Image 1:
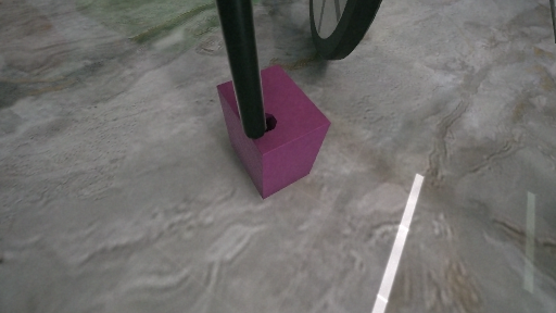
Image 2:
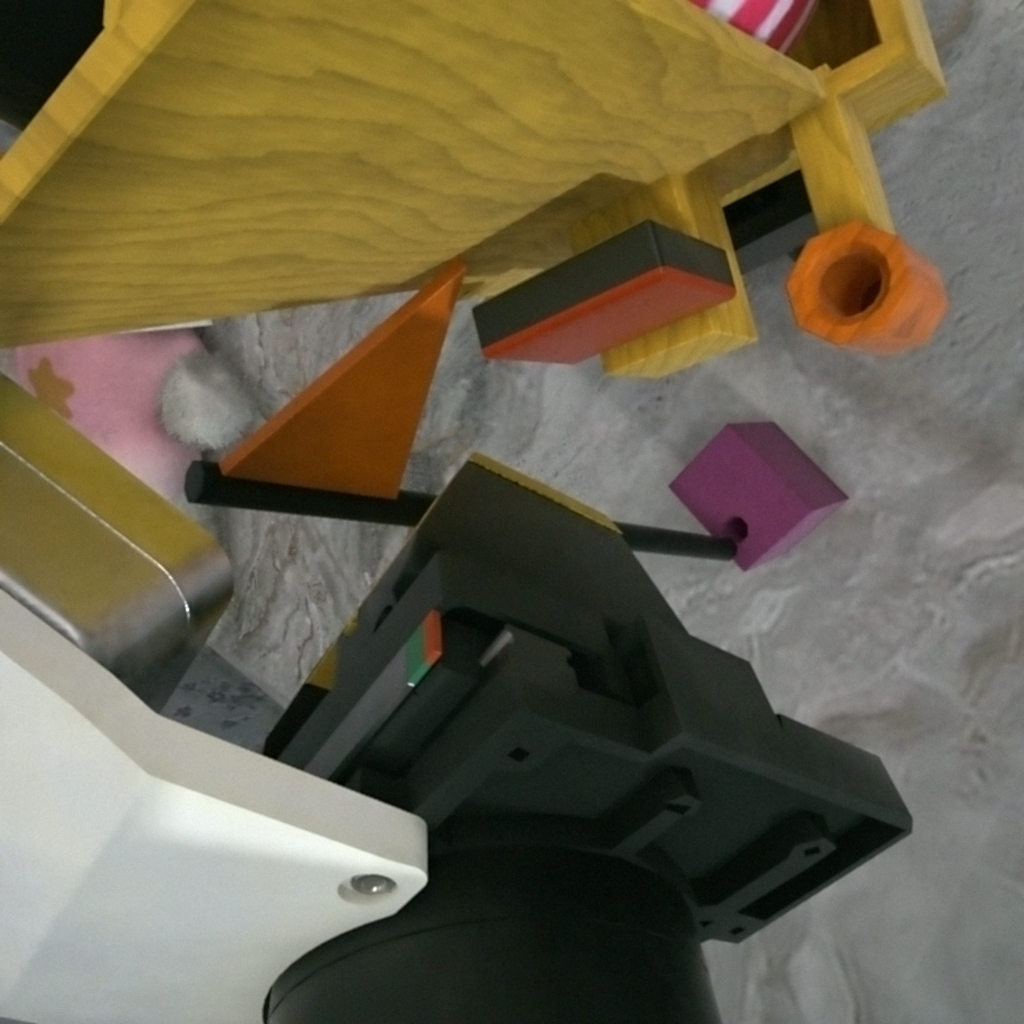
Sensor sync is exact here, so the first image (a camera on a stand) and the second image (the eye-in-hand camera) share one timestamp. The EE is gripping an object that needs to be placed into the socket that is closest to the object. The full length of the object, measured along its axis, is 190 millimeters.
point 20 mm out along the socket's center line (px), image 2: [712, 537]
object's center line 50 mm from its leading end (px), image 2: [645, 539]
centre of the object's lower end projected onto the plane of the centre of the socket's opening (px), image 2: [730, 549]
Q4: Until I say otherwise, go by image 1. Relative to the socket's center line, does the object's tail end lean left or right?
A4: left
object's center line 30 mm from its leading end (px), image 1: [241, 48]
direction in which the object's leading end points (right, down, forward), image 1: [0.05, 0.68, 0.73]
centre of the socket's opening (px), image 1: [264, 122]
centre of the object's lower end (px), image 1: [255, 133]
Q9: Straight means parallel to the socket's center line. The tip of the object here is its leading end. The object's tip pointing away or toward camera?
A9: toward
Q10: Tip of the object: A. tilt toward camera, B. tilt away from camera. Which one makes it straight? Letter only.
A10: B
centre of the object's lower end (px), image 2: [729, 550]
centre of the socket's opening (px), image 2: [735, 529]
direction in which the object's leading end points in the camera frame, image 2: [0.70, 0.10, 0.71]
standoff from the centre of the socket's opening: 1.0 mm
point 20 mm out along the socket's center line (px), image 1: [264, 80]
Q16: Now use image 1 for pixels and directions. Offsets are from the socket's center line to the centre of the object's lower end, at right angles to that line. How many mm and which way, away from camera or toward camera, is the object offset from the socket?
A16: 6.3 mm toward the camera.
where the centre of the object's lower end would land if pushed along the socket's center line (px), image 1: [255, 135]
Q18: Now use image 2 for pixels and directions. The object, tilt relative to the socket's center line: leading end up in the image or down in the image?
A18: down
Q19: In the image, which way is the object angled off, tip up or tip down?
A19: Tip down
